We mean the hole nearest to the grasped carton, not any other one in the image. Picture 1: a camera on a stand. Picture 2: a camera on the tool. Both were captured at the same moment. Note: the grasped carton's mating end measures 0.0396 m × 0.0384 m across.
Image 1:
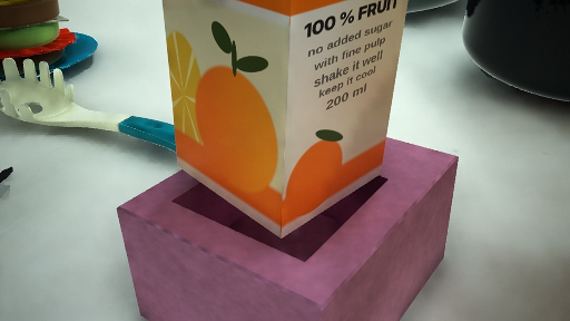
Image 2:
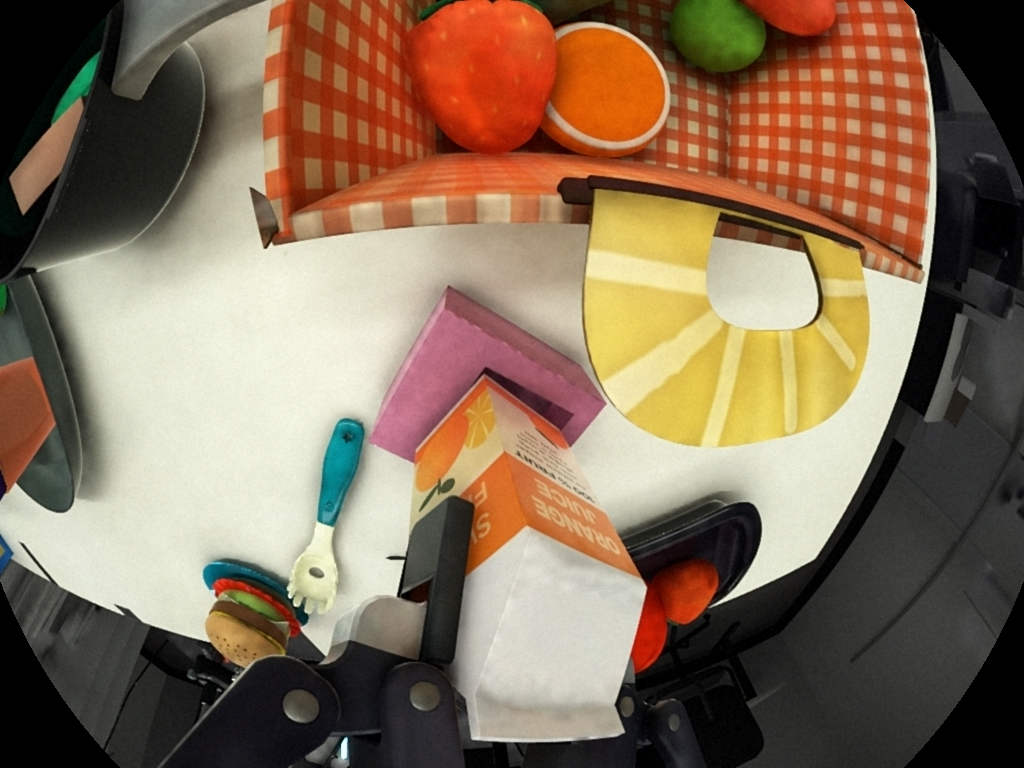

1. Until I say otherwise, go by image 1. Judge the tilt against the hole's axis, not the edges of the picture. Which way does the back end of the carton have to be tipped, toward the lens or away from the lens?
Away from the lens
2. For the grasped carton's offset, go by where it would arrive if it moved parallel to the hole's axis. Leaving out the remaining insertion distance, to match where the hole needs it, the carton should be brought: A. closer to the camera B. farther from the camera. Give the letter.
A
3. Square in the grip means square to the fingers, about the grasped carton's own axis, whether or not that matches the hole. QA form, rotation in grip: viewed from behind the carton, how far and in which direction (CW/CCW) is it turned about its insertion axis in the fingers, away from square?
6° CW
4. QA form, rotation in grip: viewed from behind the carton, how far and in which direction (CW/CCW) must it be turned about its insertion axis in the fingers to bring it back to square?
6° CCW
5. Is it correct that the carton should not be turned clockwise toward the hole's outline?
Yes
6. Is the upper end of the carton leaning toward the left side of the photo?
No
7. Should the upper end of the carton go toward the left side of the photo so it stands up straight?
Yes
